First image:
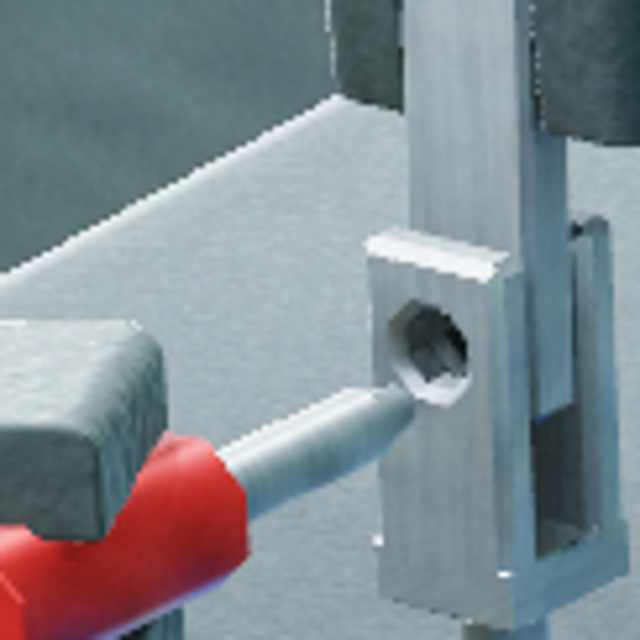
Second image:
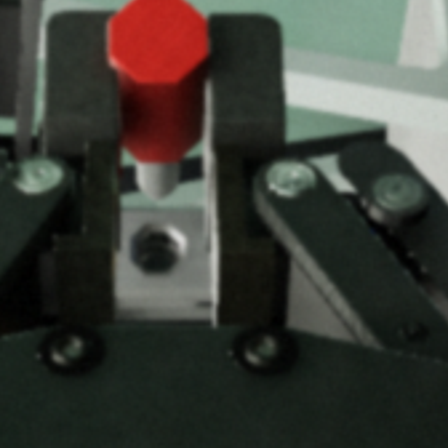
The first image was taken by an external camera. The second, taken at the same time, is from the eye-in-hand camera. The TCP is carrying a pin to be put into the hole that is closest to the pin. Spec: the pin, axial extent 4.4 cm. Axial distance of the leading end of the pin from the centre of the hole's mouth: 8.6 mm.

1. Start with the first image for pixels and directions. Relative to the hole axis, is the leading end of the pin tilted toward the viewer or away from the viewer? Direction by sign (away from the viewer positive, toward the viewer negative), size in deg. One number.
+2
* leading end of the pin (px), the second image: (158, 191)
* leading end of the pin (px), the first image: (402, 405)
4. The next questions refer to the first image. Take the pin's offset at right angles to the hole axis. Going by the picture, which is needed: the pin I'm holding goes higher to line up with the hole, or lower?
higher
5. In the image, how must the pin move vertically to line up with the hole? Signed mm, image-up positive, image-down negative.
+2.5 mm
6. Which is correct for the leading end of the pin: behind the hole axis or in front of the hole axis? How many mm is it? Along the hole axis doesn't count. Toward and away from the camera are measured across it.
in front, 4.3 mm
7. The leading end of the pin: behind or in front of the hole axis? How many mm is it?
in front, 4.3 mm
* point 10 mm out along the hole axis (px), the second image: (158, 226)
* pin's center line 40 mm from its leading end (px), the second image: (158, 52)
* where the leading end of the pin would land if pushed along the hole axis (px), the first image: (487, 366)
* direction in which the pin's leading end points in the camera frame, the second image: [0.02, 0.39, 0.92]
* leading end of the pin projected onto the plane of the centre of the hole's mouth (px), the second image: (157, 212)
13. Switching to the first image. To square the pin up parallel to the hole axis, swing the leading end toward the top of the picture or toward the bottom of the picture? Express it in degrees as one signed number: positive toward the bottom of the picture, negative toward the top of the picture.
+1
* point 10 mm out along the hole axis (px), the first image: (331, 396)
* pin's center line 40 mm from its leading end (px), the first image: (1, 599)
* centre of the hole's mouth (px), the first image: (431, 351)
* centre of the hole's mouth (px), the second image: (157, 249)
